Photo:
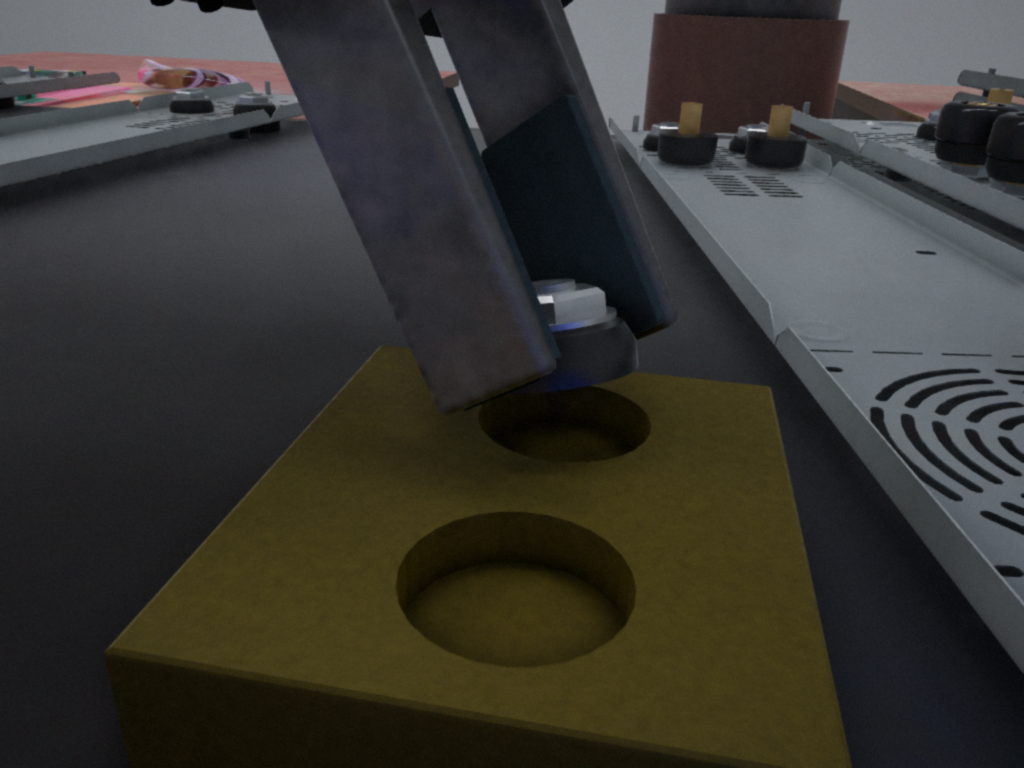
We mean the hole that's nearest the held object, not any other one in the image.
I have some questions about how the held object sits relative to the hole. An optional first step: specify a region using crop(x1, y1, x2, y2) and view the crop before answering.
crop(410, 170, 790, 550)
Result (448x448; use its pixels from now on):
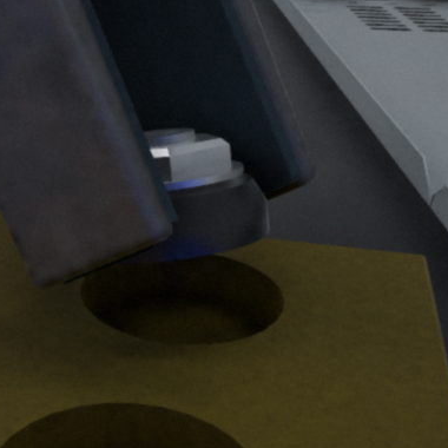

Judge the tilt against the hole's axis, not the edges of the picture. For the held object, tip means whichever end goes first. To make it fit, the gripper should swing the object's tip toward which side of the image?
Left

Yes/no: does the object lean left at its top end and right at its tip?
yes

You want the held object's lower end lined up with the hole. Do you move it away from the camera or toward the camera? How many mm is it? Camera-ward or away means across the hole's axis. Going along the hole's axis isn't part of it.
away, 4.0 mm

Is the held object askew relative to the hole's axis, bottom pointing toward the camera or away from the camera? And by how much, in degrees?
toward, 13°

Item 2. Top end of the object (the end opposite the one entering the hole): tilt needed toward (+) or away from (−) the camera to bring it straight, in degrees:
13°

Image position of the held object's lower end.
[164, 238]

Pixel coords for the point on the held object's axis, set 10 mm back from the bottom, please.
[157, 169]

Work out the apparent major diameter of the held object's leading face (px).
208 px

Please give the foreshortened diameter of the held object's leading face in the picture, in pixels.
40 px

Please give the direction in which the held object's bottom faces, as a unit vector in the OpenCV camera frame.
[0.11, 0.97, 0.20]

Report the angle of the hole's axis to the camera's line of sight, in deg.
63°

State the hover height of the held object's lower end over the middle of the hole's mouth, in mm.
10.5 mm

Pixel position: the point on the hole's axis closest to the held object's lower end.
[186, 229]

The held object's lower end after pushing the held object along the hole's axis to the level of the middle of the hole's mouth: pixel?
[161, 304]
